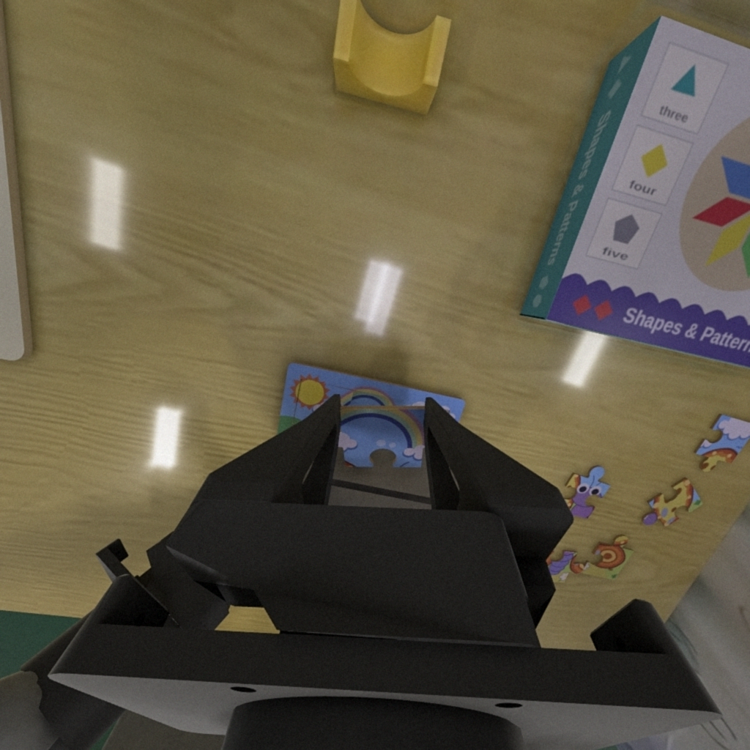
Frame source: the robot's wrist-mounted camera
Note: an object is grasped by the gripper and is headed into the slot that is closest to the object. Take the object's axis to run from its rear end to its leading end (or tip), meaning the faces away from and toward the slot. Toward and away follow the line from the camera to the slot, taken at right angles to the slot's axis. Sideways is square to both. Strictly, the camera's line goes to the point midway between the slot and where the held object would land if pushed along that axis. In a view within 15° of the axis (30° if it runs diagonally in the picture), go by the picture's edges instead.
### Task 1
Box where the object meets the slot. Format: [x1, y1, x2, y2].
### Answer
[230, 350, 470, 590]
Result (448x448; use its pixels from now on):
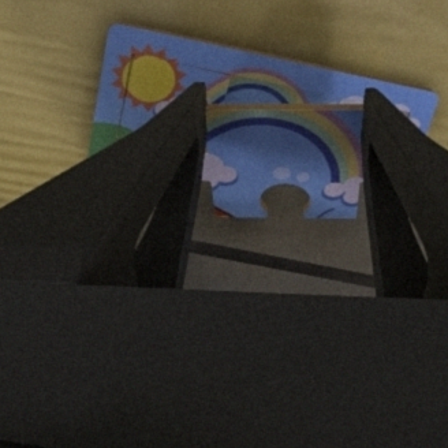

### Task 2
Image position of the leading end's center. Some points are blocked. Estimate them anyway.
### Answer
(285, 215)

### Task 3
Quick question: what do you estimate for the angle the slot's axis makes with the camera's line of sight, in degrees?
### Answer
38

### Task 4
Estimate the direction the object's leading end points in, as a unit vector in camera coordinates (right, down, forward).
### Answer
[0.03, 0.84, 0.55]

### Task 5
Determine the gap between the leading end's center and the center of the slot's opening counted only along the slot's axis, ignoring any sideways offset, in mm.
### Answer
14.0

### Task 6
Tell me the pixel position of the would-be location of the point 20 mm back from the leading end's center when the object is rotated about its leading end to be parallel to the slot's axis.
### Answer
(304, 170)

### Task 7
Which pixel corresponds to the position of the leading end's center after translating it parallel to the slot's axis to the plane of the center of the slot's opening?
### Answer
(273, 243)

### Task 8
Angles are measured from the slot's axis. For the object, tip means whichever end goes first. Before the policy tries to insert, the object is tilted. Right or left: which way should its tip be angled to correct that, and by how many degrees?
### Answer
Left, 15 degrees

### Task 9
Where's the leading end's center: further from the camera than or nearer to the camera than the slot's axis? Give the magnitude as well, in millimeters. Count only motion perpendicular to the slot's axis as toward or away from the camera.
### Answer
6.3 mm further
